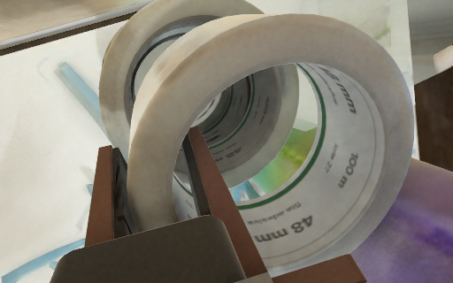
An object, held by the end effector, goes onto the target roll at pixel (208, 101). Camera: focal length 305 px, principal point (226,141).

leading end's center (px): (244,132)
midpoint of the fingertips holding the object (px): (157,163)
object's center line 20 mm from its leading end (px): (259,148)

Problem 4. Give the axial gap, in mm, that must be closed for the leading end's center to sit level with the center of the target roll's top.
Unclear from nearly end-on: roughly 20 to 37 mm. A look from the side would settle it.
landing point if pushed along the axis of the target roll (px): (231,122)
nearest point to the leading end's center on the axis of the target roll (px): (218,108)

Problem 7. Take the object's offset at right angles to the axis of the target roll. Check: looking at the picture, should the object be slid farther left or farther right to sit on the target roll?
Farther left

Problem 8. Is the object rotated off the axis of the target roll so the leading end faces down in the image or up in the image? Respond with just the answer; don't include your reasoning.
up

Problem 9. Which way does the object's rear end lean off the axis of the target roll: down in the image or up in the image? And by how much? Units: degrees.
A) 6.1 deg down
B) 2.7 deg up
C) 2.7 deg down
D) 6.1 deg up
A

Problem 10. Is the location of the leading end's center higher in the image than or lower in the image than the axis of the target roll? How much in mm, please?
lower, 12 mm

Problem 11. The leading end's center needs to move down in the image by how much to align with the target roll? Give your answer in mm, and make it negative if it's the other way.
-12
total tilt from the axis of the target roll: 6.1 deg
